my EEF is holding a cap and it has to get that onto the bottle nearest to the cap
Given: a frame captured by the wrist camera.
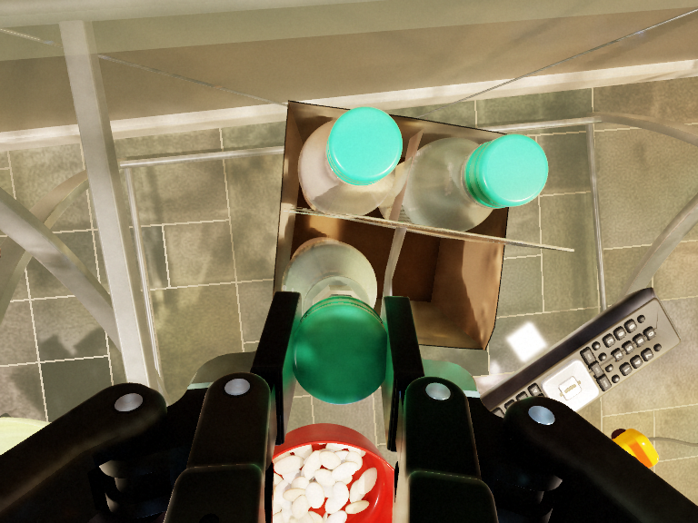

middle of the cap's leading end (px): (341, 339)
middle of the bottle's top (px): (339, 317)
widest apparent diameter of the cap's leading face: 91 px
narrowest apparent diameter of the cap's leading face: 88 px
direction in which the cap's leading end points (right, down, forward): [-0.02, -0.08, 1.00]
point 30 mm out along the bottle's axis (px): (347, 339)
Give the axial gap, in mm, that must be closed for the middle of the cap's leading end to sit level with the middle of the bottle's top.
Unclear from nearly end-on: probably 29 to 46 mm. A look from the side would settle it.
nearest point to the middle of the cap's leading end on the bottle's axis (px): (348, 340)
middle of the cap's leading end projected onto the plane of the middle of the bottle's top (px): (333, 316)
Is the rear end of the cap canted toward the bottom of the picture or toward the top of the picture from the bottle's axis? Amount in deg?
up, 1°
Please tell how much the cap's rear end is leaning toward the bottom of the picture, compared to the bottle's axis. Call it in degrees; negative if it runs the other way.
-1
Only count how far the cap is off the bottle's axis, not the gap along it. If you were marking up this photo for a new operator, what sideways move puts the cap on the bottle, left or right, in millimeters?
Right, 2.1 mm
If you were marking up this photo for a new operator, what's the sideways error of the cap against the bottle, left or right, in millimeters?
Left, 2.1 mm
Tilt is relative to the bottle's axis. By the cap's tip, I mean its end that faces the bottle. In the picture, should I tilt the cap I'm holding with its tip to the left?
Yes
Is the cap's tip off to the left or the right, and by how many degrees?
The right, 5°
